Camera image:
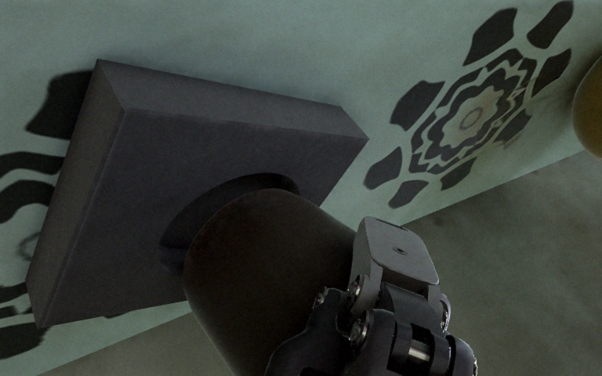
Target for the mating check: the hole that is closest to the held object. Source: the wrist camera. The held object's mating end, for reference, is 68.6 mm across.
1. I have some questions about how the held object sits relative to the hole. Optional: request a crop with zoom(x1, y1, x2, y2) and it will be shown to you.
zoom(130, 96, 410, 376)
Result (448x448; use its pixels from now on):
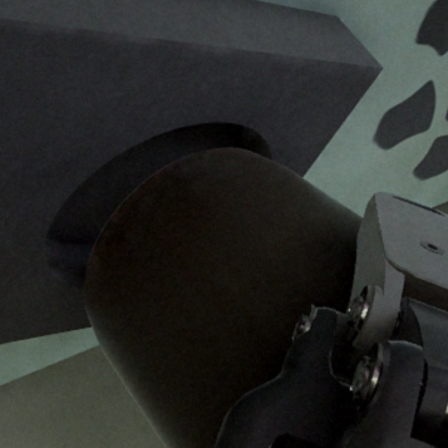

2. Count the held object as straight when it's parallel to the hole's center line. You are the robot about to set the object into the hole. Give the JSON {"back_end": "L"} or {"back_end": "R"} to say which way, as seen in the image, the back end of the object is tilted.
{"back_end": "R"}

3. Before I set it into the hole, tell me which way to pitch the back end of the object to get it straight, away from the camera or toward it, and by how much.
Away from the camera by 11.2°

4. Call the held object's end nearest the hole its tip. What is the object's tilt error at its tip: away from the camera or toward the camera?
The tip is off by 11.2° away from the camera.
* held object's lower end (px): (187, 246)
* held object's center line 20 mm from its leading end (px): (230, 289)
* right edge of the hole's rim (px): (270, 151)
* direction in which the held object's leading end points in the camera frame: [-0.63, -0.47, 0.62]
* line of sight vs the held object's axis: 51.8°
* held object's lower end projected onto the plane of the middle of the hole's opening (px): (166, 211)
